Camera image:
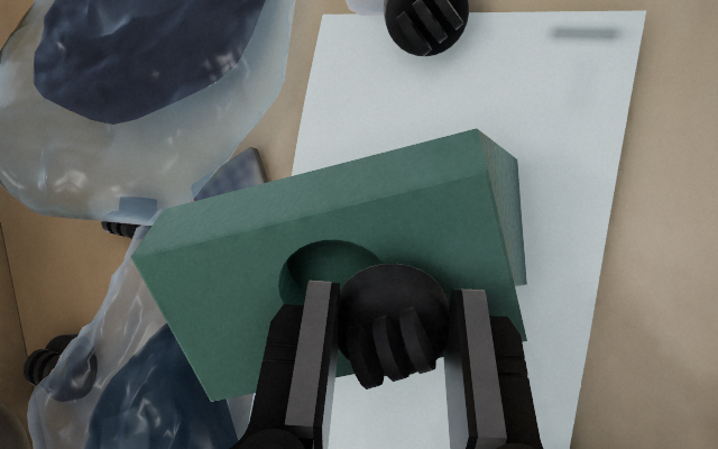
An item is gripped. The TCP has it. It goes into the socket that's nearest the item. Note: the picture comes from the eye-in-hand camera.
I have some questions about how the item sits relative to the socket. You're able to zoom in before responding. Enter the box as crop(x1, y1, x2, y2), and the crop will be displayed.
crop(160, 29, 580, 449)
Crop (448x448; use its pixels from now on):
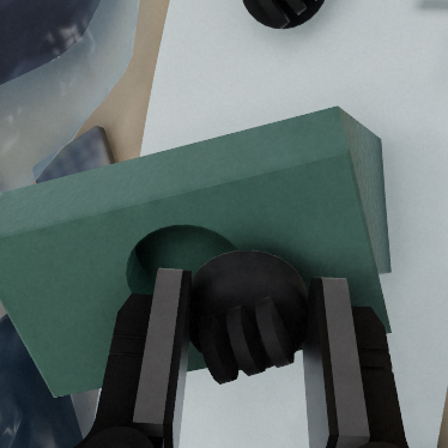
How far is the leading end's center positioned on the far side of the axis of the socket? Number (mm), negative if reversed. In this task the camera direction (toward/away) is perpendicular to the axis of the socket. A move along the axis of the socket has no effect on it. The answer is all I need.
1
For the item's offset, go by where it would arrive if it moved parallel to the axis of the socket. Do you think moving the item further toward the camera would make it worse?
No
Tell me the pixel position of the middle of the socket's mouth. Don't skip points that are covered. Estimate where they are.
(186, 277)
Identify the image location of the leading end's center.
(246, 299)
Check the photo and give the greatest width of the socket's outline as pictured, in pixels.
122 px
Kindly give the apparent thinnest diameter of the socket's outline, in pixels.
99 px
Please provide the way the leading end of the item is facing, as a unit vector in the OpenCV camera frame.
[0.05, -0.50, 0.87]
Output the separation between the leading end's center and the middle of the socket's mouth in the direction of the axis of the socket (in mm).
4 mm
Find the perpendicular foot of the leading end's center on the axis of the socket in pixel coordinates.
(185, 287)
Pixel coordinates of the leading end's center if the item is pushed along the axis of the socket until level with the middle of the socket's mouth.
(247, 288)
